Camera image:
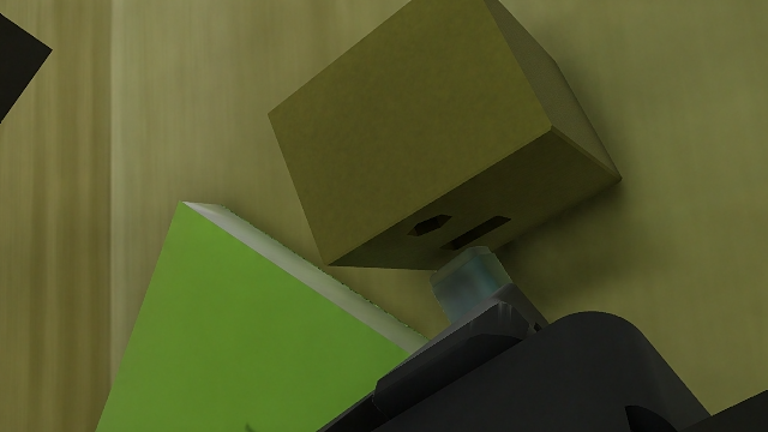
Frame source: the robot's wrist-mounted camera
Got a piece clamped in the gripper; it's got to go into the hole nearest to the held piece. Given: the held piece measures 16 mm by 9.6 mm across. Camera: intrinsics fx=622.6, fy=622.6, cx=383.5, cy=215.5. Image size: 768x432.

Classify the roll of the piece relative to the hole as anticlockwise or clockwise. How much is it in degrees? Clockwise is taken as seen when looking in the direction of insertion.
Anticlockwise, 6 deg
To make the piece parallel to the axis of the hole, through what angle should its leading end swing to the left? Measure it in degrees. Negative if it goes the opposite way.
-7
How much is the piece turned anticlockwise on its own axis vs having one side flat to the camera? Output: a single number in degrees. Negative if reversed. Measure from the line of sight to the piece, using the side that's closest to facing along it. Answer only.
26
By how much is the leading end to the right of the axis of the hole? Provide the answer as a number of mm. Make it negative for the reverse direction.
-7
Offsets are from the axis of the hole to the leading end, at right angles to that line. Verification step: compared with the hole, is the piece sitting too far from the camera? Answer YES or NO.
YES
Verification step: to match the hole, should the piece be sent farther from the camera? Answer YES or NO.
NO
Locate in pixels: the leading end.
(456, 261)
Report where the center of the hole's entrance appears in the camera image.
(475, 233)
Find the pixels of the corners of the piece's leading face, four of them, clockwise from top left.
(425, 278), (470, 245), (486, 243), (443, 275)
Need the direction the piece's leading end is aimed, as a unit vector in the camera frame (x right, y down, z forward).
[-0.48, -0.82, 0.32]
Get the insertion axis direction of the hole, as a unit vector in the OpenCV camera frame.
[-0.37, -0.87, 0.32]
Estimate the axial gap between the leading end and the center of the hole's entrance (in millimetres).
3 mm
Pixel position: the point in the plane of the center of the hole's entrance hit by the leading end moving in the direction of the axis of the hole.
(450, 249)
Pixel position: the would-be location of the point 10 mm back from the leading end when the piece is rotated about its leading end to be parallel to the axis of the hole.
(473, 298)
